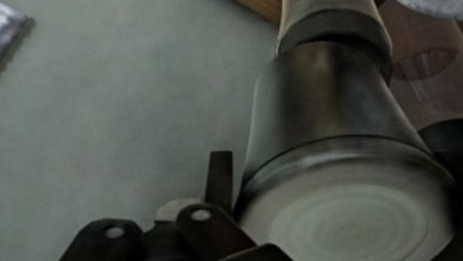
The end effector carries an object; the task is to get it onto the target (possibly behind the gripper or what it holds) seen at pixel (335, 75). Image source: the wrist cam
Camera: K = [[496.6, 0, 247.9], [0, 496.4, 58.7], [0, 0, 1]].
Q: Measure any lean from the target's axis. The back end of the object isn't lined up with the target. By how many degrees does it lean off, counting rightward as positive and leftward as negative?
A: +5°
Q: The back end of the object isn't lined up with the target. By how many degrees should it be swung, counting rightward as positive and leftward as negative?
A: -5°
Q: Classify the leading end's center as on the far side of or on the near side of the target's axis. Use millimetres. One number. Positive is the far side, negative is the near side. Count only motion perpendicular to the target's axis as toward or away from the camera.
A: 0
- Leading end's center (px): [317, 92]
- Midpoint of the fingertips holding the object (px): [327, 171]
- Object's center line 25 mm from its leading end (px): [327, 140]
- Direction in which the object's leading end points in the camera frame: [-0.03, -0.60, 0.80]
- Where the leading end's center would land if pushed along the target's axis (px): [316, 78]
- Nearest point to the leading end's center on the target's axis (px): [337, 90]
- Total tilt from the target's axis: 5°
